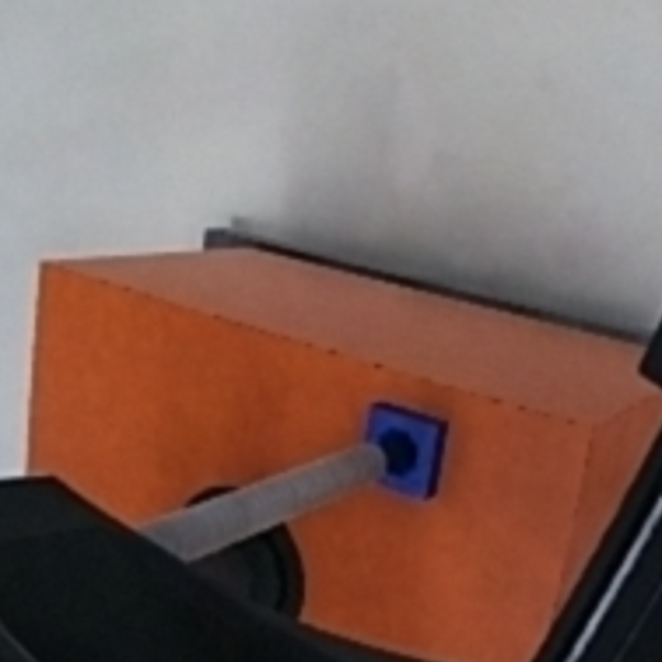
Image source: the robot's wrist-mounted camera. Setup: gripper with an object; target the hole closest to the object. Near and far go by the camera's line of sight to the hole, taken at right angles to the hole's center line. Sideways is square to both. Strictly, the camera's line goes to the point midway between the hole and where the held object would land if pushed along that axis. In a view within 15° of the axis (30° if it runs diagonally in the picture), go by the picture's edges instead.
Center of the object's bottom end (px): (377, 459)
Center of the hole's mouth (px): (397, 452)
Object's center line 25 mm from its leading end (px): (307, 487)
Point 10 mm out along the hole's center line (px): (372, 462)
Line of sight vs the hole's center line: 33 deg
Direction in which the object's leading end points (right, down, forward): [0.49, -0.07, 0.87]
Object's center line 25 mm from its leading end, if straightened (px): (305, 487)
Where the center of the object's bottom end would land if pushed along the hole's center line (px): (403, 448)
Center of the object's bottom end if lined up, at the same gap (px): (370, 463)
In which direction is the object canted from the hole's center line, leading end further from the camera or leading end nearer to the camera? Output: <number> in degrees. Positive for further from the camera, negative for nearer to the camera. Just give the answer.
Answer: 1
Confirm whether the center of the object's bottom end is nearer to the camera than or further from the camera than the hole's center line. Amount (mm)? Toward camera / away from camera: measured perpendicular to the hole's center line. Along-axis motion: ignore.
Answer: 2 mm nearer
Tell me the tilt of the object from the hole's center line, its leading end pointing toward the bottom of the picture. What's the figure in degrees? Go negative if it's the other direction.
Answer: 0
